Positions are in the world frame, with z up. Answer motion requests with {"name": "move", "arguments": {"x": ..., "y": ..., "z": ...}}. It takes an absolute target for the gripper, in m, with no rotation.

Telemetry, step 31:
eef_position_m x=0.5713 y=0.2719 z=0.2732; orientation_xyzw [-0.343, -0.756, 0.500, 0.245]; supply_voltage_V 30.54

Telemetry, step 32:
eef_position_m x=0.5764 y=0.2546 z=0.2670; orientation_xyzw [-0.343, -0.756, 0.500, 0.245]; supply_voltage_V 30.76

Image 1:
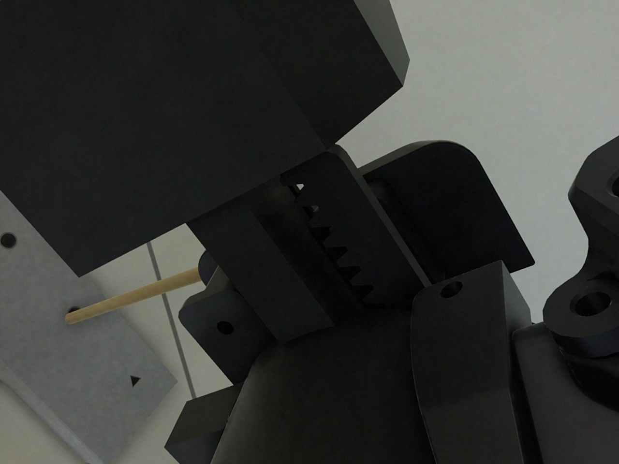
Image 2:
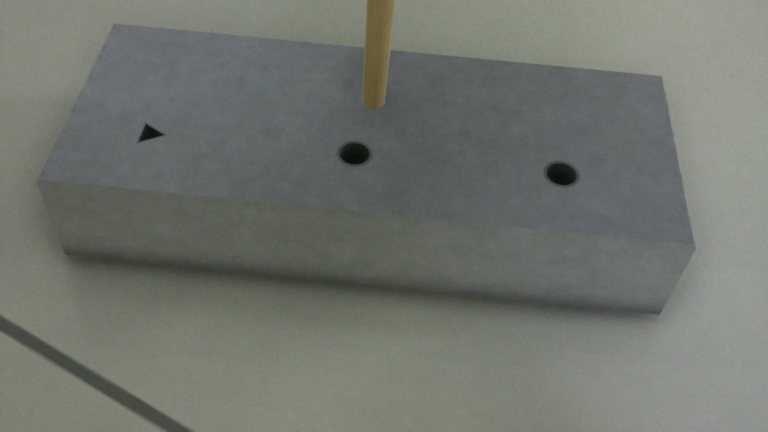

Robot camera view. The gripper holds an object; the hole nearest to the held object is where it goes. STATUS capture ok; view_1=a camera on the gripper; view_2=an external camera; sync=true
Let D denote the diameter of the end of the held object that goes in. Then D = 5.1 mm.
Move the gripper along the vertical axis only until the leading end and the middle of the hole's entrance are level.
{"name": "move", "arguments": {"x": 0.5764, "y": 0.2546, "z": 0.2574}}
